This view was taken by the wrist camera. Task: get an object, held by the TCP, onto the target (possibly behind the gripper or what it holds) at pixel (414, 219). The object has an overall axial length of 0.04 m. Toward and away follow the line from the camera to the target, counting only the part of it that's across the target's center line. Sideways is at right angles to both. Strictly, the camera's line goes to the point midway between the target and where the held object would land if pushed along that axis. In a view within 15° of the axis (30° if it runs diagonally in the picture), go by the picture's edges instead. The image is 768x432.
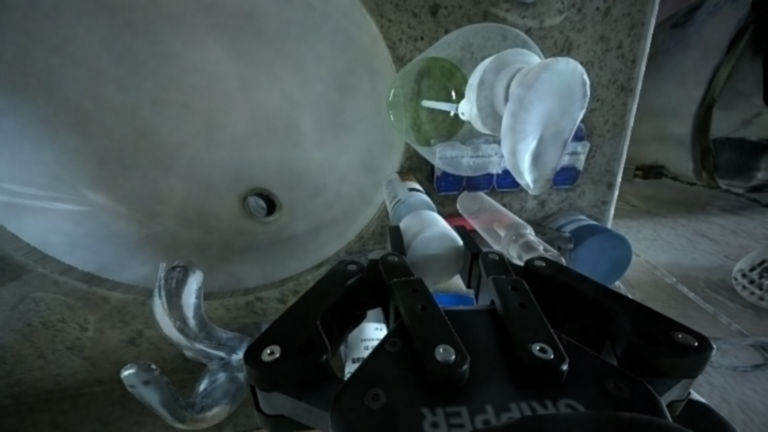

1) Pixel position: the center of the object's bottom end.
(422, 235)

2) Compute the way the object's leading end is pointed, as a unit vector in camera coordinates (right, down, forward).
[-0.02, -0.23, 0.97]

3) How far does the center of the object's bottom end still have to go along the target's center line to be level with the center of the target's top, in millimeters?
21.3 mm

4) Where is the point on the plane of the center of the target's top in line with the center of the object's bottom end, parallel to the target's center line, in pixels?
(416, 222)

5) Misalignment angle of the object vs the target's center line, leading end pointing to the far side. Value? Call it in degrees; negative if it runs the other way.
+9.8

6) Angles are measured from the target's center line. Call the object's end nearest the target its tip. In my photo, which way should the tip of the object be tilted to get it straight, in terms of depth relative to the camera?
Toward the camera

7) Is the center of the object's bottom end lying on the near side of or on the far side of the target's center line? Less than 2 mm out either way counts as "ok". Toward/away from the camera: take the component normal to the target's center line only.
Far side

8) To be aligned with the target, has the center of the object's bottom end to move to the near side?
Yes

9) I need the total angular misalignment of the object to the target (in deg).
9.9
